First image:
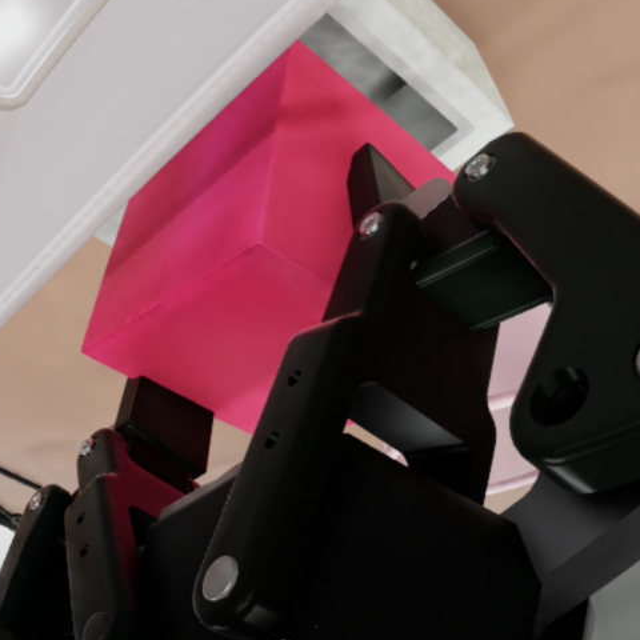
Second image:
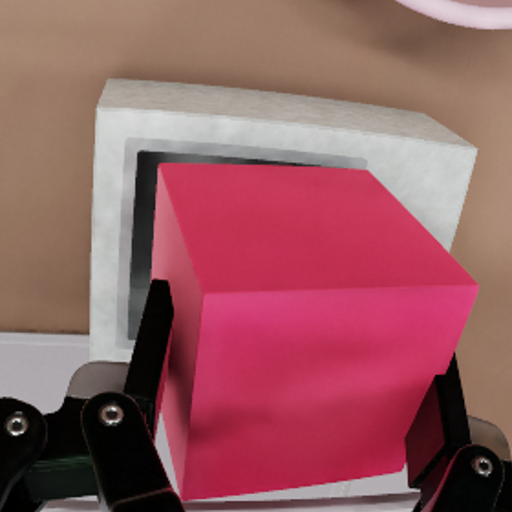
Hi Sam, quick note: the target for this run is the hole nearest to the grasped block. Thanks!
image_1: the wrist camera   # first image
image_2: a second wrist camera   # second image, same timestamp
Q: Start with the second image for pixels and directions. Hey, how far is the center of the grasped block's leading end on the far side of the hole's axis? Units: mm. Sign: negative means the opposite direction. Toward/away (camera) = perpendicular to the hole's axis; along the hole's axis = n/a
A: -1
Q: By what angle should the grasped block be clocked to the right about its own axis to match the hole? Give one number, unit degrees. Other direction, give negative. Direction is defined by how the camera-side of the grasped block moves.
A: +1
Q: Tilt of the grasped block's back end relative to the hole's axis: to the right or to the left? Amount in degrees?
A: right, 5°
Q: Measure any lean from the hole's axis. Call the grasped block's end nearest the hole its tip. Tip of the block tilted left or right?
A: Left
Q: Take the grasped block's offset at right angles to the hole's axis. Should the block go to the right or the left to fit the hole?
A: It should go to the left.
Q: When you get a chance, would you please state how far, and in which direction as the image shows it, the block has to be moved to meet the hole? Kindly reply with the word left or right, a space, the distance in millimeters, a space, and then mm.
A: left 5 mm
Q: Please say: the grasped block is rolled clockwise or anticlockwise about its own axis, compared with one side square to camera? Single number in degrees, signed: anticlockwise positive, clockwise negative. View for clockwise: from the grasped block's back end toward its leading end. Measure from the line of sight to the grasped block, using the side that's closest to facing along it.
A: -30
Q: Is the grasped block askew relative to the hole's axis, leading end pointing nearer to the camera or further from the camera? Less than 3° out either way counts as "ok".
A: nearer
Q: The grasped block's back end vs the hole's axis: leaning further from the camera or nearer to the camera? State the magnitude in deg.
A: further, 7°
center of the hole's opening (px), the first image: (297, 136)
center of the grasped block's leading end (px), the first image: (295, 168)
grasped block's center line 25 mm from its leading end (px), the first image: (287, 239)
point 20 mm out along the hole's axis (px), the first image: (302, 187)
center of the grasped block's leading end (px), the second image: (253, 259)
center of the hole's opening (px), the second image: (235, 257)
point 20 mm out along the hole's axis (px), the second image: (244, 289)
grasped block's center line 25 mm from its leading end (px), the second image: (278, 308)
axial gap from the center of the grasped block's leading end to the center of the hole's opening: 7 mm
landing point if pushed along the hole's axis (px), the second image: (250, 249)
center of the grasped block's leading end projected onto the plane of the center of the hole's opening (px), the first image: (294, 151)
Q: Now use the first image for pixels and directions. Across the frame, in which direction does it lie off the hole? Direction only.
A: left
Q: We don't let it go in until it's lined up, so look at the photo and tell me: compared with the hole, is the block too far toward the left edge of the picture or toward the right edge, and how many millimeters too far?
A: Toward the left edge, 1 mm
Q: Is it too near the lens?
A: No
